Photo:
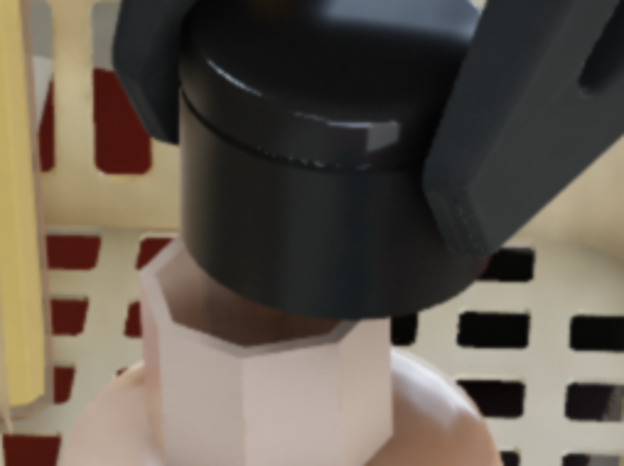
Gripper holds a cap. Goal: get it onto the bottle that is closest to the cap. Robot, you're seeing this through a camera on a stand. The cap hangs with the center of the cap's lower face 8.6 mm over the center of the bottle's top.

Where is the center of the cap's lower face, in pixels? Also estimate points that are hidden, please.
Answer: (335, 229)
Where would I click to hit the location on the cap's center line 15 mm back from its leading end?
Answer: (350, 78)
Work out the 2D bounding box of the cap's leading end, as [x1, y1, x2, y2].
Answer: [178, 143, 492, 320]
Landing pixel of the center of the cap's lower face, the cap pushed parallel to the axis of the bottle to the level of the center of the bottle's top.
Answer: (337, 311)
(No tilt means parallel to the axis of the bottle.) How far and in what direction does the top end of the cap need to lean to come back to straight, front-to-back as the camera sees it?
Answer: 1.8° toward the camera
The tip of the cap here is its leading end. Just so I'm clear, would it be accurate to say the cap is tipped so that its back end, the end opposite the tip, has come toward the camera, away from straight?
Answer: No
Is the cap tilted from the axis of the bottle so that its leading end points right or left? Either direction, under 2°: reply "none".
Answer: left
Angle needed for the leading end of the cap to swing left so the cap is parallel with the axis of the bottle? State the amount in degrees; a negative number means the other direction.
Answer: -5.6
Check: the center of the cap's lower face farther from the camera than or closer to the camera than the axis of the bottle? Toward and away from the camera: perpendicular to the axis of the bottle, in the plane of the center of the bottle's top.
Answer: closer
